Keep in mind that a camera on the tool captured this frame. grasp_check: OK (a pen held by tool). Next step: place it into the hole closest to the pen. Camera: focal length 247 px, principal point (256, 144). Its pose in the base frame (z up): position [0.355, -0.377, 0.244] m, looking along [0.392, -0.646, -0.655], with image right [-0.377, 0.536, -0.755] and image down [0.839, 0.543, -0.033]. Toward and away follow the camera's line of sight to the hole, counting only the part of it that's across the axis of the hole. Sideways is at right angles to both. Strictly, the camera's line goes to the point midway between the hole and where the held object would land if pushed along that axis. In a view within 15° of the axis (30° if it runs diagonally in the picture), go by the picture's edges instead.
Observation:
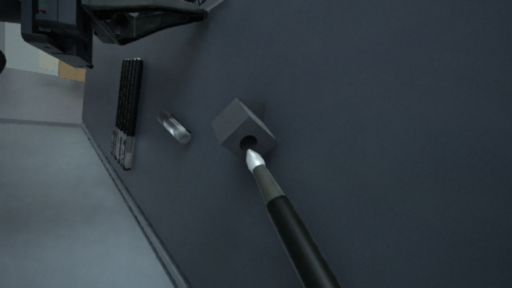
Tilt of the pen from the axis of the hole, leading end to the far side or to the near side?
near side
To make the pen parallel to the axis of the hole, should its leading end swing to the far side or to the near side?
far side
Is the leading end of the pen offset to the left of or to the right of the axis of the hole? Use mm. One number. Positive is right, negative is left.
-1.6
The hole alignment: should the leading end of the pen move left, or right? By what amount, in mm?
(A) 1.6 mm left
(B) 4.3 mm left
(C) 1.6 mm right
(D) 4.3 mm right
C
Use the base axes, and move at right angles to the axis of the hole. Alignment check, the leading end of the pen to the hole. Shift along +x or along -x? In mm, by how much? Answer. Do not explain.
2.9 mm -x
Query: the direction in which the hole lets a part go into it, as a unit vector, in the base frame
[0.00, -0.97, -0.25]
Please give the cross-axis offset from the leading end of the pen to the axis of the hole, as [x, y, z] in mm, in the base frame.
[-2.9, -0.2, 0.7]
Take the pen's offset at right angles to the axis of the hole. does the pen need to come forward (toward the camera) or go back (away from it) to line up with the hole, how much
forward, 2.4 mm
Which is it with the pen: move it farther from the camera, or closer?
Move it closer to the camera, 2.4 mm.
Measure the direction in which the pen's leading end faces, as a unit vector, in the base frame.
[-0.14, -0.98, -0.13]
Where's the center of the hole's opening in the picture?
(248, 143)
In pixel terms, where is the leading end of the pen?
(248, 150)
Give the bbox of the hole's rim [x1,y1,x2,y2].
[239, 135, 257, 151]
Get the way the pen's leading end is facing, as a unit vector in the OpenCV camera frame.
[-0.38, -0.64, 0.67]
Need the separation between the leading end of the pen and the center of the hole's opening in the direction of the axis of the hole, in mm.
2.0
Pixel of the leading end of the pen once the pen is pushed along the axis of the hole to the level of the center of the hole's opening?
(247, 148)
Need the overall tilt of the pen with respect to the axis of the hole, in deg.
10
